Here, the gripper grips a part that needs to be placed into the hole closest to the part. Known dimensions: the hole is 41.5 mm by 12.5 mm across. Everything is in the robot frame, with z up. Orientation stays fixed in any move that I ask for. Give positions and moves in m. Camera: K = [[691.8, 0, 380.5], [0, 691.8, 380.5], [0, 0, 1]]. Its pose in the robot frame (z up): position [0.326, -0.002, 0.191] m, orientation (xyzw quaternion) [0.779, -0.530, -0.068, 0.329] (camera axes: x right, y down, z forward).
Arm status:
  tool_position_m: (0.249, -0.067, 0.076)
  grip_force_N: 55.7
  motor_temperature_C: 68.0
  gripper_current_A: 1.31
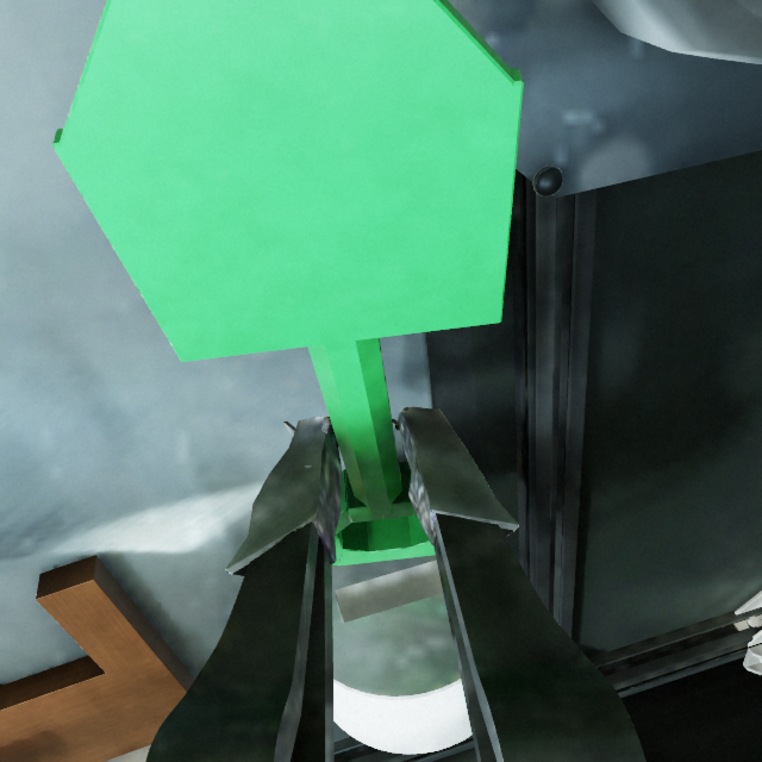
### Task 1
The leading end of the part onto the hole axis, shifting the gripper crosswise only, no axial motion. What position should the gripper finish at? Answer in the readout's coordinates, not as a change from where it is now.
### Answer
(0.249, -0.067, 0.078)
